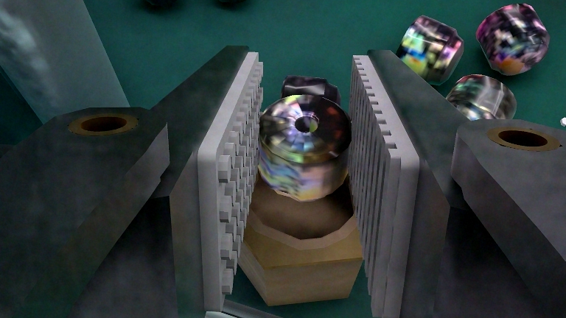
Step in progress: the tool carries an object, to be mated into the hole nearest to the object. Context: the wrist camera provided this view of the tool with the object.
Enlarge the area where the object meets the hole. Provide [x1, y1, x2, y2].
[200, 88, 430, 318]
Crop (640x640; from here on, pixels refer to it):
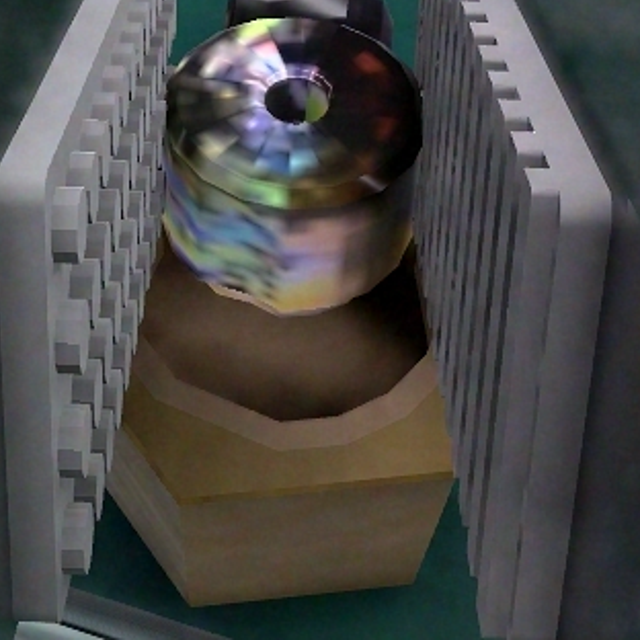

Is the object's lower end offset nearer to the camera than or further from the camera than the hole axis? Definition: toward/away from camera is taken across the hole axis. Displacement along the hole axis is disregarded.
Further

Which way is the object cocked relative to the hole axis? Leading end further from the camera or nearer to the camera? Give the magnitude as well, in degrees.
Nearer, 11°

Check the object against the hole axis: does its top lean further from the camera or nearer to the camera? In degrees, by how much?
Further, 11°

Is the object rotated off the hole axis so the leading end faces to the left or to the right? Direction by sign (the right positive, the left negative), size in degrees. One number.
-1
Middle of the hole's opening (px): (288, 272)
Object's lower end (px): (284, 249)
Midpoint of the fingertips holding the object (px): (295, 55)
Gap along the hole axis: 3 mm
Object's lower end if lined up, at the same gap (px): (289, 257)
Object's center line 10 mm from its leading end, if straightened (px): (288, 185)
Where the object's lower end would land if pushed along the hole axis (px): (283, 264)
